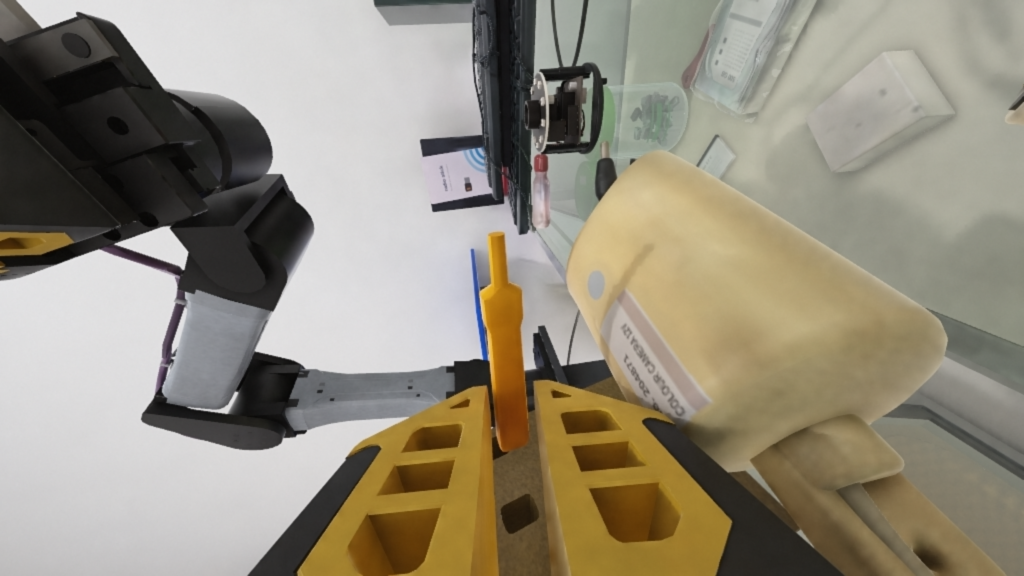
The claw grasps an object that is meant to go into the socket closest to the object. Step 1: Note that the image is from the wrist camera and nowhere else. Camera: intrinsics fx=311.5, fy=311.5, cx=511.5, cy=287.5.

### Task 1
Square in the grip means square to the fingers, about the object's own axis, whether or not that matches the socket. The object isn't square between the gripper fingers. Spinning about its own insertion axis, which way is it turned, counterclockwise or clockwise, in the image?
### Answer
counterclockwise

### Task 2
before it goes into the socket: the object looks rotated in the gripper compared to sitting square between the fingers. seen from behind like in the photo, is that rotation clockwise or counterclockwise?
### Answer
counterclockwise

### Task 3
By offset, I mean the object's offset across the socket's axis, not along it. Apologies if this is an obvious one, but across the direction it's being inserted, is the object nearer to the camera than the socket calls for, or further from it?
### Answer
further

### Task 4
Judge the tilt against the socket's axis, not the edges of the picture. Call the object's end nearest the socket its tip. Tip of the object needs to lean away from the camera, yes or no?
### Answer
Yes

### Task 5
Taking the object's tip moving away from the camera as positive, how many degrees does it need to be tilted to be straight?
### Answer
3.1°

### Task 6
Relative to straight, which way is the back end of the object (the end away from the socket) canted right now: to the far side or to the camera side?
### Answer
Far side

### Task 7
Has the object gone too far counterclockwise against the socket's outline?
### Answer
No

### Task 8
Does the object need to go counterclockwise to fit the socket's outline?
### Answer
Yes

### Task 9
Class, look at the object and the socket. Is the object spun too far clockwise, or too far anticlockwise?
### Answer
clockwise
